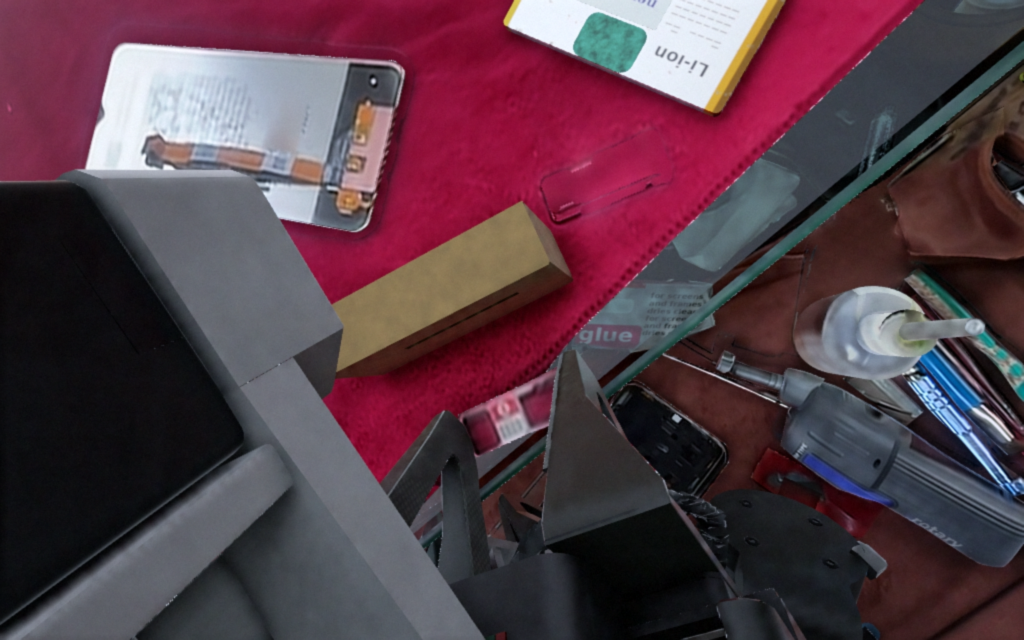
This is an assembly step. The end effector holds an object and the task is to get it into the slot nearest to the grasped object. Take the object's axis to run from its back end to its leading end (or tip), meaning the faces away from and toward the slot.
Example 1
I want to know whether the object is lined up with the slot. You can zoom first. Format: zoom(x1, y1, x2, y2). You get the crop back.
zoom(370, 190, 680, 500)
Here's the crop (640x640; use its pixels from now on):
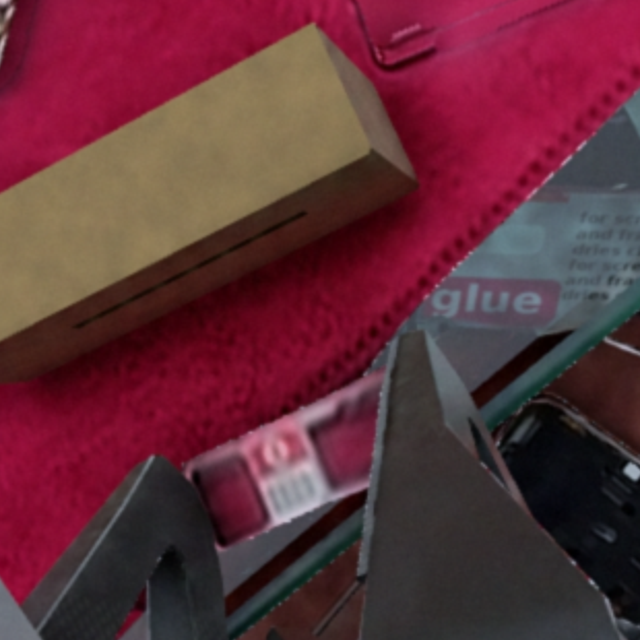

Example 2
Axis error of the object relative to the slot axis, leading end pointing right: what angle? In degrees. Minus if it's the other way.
-1

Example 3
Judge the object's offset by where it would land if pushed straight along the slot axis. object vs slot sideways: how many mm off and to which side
7.2 mm, right

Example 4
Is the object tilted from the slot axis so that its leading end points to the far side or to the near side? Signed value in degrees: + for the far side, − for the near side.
-1

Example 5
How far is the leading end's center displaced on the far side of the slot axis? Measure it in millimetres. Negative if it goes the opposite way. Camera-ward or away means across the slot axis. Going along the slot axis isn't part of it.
-6.3

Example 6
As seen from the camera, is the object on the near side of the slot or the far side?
near

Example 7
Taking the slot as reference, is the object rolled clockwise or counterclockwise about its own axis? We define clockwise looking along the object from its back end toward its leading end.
Counterclockwise

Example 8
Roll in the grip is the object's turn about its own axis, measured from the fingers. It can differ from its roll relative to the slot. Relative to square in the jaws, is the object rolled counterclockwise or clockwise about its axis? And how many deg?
0°

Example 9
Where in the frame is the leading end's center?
[294, 406]

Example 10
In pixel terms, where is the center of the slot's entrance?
[187, 271]

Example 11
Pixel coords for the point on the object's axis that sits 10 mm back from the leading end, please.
[321, 467]

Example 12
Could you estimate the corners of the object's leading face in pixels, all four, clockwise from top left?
[178, 460], [414, 349], [417, 349], [183, 459]

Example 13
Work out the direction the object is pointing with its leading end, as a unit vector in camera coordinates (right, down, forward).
[-0.41, -0.90, 0.15]

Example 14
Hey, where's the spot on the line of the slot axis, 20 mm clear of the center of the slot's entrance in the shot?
[234, 385]

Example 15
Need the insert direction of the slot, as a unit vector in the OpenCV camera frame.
[-0.40, -0.90, 0.17]

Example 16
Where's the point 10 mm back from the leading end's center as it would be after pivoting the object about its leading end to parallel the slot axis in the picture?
[320, 467]
